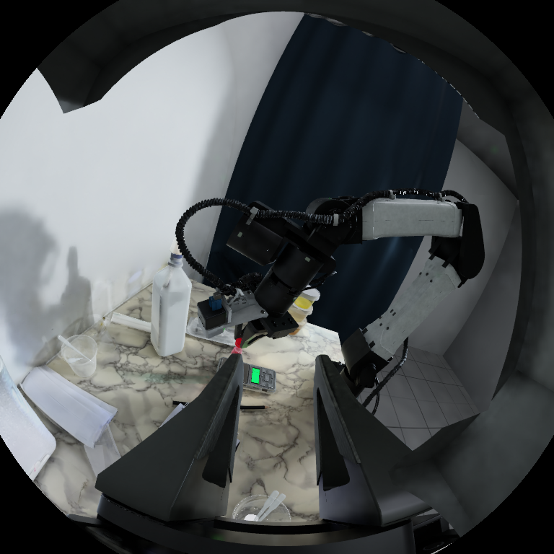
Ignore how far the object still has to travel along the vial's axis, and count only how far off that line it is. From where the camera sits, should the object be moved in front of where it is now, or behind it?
in front
